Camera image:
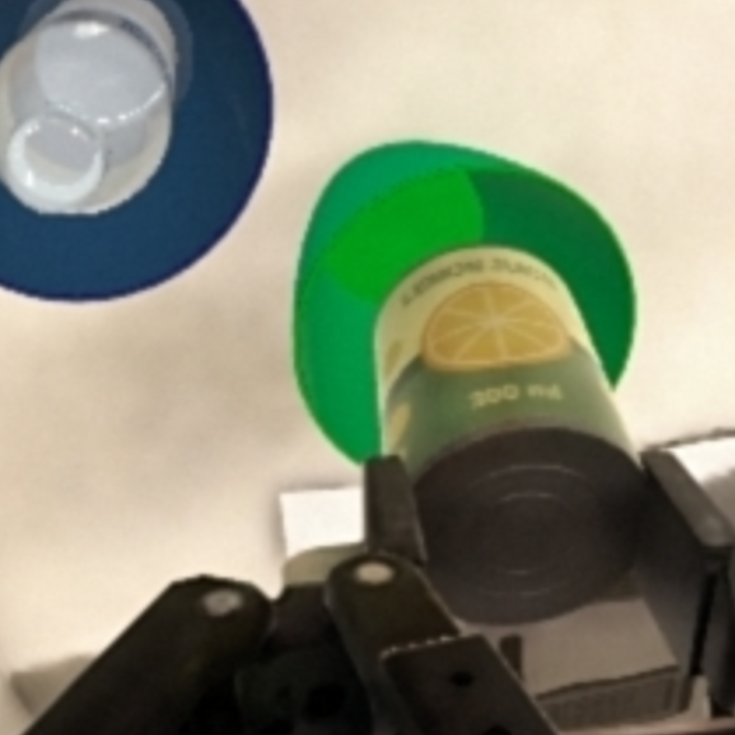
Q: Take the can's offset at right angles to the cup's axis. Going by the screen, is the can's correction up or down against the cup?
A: The correction is down on the screen.

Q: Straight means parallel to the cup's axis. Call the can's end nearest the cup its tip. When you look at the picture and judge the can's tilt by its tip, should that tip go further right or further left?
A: The tip should go further left.

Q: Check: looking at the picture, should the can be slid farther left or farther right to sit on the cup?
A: Farther right

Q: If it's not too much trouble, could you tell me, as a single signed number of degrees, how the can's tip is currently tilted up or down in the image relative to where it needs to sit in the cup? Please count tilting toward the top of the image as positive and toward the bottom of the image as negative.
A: +7.4°
